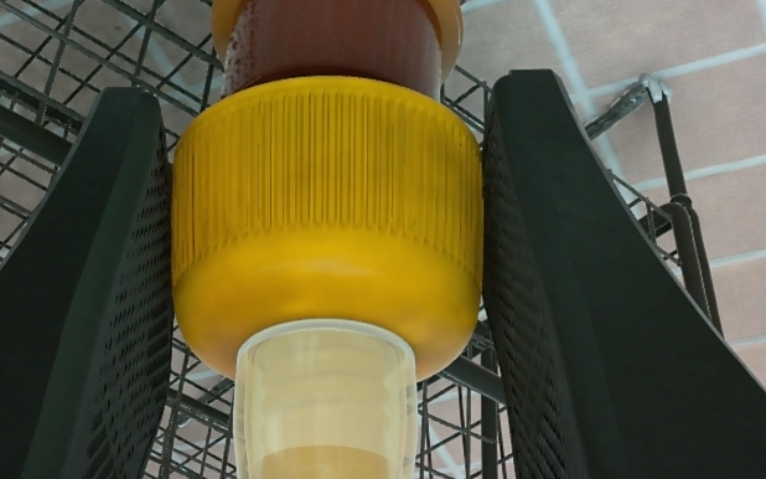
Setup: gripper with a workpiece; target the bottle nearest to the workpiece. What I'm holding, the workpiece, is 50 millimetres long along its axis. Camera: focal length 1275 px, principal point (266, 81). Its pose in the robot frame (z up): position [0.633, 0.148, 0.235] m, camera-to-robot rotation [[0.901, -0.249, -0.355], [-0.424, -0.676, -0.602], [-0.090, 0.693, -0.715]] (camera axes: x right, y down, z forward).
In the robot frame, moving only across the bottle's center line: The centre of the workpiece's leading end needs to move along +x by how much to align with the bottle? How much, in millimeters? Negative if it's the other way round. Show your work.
Move right ≈ -0.3 mm, along [0.90, -0.44, 0.00]
Move farther from the camera ≈ 2.0 mm, along [-0.44, -0.90, 0.00]
x: -0.3 × 0.9 + 2.0 × -0.44 = -1.2 mm
Final answer: -1.2

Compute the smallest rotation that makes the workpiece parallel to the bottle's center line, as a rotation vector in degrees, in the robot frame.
[-9, 0, 0]

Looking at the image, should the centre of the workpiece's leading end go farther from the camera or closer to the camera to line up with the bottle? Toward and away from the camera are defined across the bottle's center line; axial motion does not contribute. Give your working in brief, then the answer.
Leading end at (326, 166), bottle at (325, 144)
Gap along the axis ≈ 5.0 mm
Pushed straight on, it lands at (329, 132)
Its miss has a component of 12.6 px closer to the camera
Scale that way ≈ 6.31 px/mm
Offset = 12.6 / 6.31 = 2.0 mm
Final answer: Farther

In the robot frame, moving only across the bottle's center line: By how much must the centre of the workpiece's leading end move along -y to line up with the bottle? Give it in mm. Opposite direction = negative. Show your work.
Move right ≈ -0.3 mm, along [0.90, -0.44, 0.00]
Move farther from the camera ≈ 2.0 mm, along [-0.44, -0.90, 0.00]
y: -0.3 × -0.44 + 2.0 × -0.9 = -1.7 mm
Final answer: 1.7

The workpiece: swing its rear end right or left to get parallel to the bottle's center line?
Left

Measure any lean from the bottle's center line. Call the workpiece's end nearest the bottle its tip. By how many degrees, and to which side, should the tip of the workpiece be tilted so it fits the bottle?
4° to the right

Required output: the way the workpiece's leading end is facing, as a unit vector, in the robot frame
[0.01, 0.16, -0.99]

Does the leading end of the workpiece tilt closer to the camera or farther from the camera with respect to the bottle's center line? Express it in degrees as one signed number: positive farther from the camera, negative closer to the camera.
-9

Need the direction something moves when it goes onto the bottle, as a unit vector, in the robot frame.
[0.00, 0.00, -1.00]

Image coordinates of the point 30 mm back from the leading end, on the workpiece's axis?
(328, 441)

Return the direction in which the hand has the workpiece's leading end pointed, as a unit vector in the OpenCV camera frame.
[0.02, -0.80, 0.60]

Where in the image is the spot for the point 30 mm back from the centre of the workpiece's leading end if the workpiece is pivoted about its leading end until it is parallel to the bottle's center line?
(308, 416)

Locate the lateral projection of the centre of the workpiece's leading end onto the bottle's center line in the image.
(323, 178)
